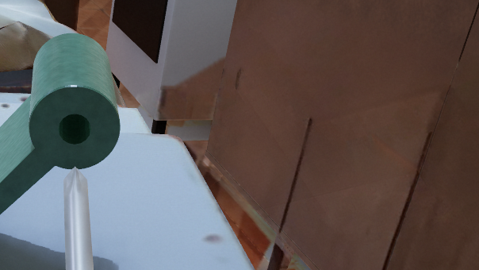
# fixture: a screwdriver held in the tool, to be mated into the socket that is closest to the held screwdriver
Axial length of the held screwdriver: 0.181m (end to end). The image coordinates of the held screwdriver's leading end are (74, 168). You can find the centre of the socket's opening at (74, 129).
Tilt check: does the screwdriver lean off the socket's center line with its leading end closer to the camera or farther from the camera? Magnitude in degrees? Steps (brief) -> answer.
If it were straight, the screwdriver would be seen about 26° from end-on
It's seen about 32° from end-on
Its rear end leans 32 - 26 = 6° farther from the camera, so its leading end points closer to the camera
Answer: closer, 6 deg
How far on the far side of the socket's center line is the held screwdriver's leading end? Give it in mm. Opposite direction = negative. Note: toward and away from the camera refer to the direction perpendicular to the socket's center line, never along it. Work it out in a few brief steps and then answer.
Leading end at (74, 168), socket at (74, 129)
Gap along the axis ≈ 23.9 mm
Pushed straight in, it lands at (73, 122)
Its miss has a component of 6.6 px closer to the camera
Scale that way ≈ 3.91 px/mm
Offset = 6.6 / 3.91 = 1.7 mm
Answer: -1.7
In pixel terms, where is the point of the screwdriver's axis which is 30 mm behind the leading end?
(78, 257)
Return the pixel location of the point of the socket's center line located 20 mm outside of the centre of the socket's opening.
(76, 166)
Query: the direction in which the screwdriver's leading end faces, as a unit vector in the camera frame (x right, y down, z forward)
[-0.06, -0.55, 0.83]
